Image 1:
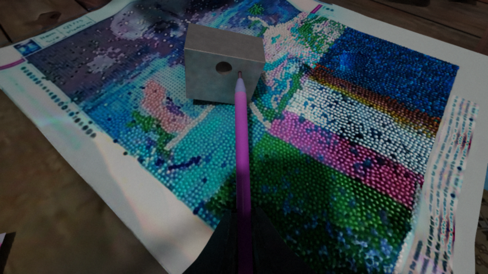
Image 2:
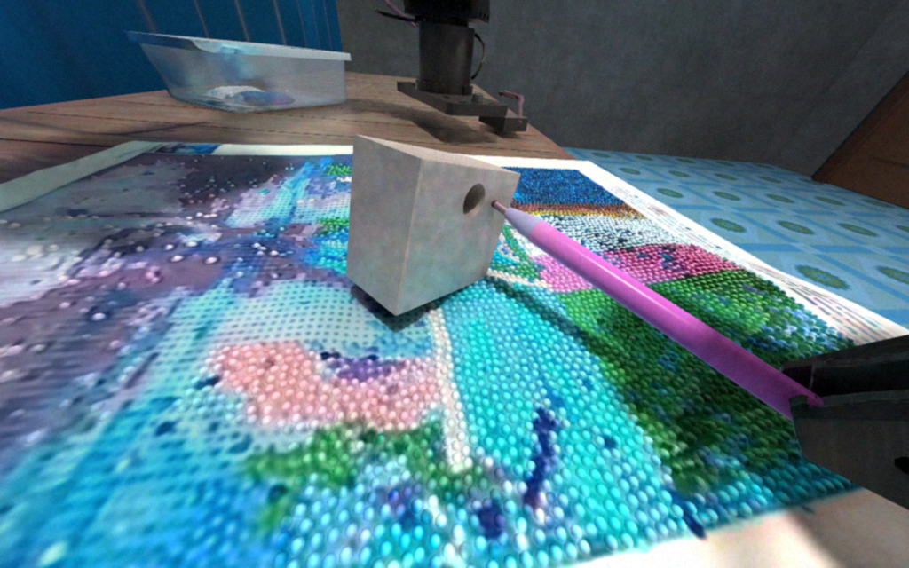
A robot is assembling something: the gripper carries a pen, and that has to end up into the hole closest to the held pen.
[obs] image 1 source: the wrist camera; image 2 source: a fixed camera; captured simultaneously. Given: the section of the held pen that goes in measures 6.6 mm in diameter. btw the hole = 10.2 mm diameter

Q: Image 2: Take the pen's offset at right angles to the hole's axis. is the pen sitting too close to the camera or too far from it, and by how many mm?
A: too far from the camera, 10.1 mm
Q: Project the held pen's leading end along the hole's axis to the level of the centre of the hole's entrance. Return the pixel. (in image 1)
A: [239, 71]
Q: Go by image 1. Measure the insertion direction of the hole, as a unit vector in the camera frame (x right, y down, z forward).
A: [-0.04, -0.87, 0.50]
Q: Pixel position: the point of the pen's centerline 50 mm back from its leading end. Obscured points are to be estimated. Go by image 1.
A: [242, 147]
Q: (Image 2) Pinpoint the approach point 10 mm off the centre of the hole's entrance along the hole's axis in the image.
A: [502, 213]
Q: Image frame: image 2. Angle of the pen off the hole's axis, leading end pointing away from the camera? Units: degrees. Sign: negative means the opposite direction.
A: -4
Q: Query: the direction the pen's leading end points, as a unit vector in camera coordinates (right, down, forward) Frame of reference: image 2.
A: [-0.72, -0.61, 0.34]
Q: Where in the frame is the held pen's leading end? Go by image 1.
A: [239, 72]
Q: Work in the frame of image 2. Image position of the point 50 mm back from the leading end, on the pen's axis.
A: [641, 301]
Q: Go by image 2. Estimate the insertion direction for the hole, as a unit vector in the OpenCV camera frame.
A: [-0.75, -0.47, 0.46]
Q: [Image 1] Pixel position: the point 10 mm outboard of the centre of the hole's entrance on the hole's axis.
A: [223, 79]
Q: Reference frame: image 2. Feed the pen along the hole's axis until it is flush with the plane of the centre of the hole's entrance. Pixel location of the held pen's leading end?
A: [491, 202]
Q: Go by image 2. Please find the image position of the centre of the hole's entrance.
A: [474, 201]
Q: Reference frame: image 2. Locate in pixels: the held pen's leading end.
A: [493, 202]
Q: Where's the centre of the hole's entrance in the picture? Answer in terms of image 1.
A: [223, 68]
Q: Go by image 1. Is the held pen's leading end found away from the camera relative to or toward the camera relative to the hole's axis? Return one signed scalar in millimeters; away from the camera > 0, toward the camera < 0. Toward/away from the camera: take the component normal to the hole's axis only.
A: 2.2
